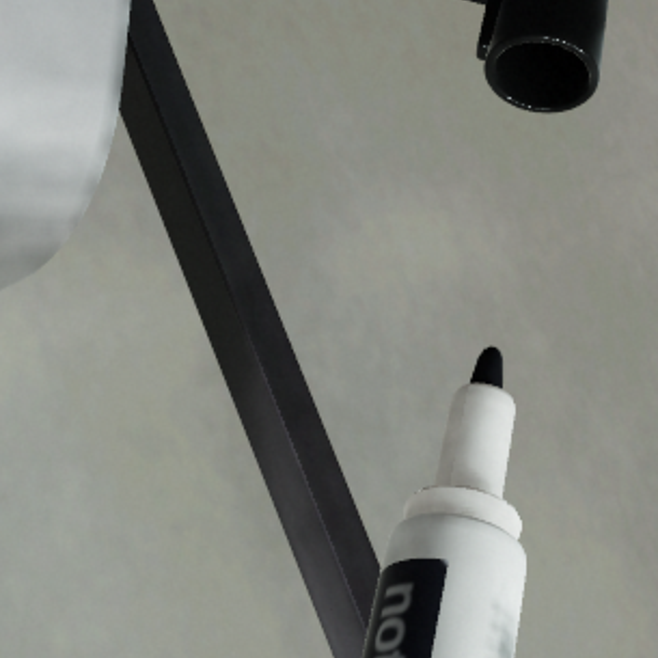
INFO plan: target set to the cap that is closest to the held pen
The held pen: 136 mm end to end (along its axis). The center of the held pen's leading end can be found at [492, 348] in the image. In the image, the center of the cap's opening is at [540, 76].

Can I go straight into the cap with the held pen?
No. Swing the held pen's rear end 6° farther from the camera, pivoting on its leading end. Shift the held pen 0.0084 m closer to the camera. Then slide it straight in.
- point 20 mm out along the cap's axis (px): [515, 207]
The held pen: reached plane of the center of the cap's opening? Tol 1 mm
no
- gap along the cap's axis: 0.0345 m
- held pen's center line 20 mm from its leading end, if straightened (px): [463, 503]
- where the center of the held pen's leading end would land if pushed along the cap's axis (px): [536, 119]
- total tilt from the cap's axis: 6°
